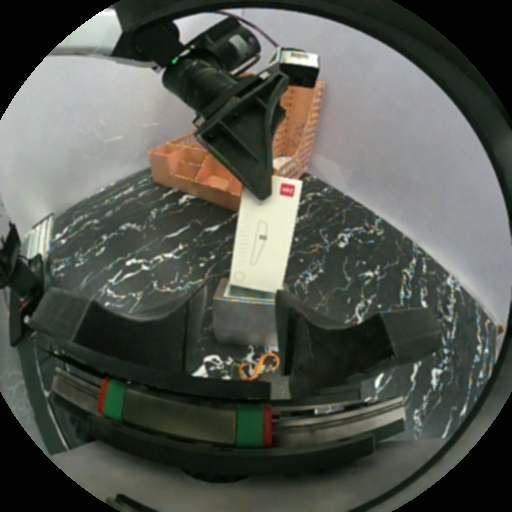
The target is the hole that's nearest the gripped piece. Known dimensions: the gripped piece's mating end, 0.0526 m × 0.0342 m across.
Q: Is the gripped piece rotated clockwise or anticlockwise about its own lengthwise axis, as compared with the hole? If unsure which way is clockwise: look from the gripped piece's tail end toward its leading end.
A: Clockwise
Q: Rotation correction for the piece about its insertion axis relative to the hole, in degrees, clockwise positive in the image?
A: -8
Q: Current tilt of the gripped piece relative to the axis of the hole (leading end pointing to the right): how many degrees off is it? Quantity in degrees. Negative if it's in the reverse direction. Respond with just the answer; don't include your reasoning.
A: -3
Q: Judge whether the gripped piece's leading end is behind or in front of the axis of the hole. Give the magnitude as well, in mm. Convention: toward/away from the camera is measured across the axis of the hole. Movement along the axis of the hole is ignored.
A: Hard to tell from this view: somewhere between 2.0 mm behind and 13.0 mm behind. A closer look or another angle would help.
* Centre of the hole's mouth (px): (255,290)
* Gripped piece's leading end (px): (256,283)
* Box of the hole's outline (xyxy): [227, 282, 284, 300]
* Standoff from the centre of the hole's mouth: 5.7 mm
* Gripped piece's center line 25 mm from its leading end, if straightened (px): (258,261)
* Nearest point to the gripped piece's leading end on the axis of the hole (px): (256,285)
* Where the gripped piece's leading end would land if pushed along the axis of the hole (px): (255,288)
